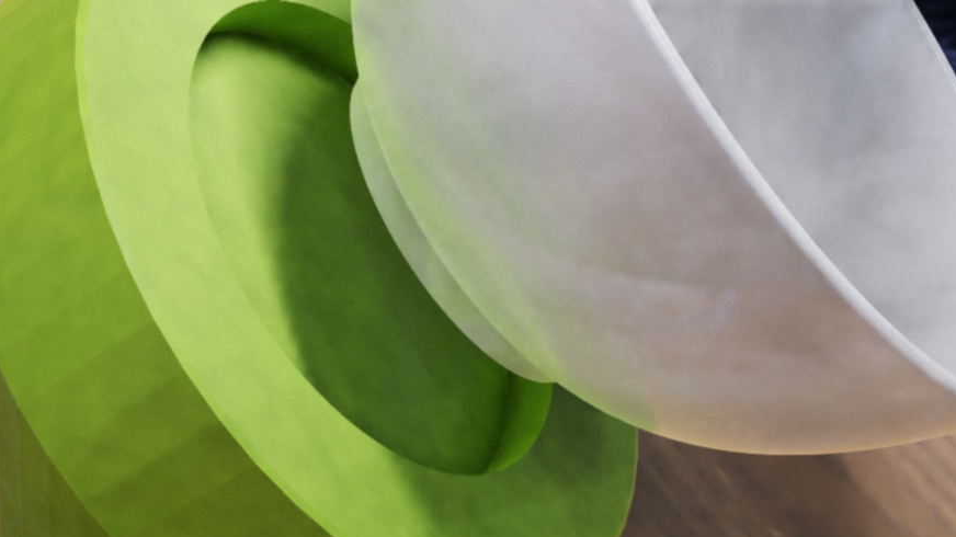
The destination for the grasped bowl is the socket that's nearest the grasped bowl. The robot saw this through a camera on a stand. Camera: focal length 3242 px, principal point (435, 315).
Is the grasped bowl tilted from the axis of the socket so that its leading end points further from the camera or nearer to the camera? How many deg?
8.3 degrees nearer
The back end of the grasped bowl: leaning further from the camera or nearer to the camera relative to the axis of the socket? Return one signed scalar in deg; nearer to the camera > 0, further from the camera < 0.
-8.3
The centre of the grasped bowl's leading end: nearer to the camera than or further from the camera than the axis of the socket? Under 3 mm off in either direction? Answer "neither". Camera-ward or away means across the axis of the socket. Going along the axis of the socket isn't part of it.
further
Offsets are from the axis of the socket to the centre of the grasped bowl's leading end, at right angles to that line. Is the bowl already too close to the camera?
No
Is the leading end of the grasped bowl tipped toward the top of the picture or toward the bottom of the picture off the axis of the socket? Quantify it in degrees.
1.2 degrees down
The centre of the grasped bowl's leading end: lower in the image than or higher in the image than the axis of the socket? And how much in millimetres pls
6.0 mm lower
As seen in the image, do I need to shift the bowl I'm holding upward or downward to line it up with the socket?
upward
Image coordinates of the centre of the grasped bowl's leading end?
(465, 224)
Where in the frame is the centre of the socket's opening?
(379, 233)
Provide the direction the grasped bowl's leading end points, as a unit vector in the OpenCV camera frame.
[-0.78, 0.50, 0.38]
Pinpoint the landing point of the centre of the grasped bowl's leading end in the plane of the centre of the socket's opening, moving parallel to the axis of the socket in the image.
(444, 237)
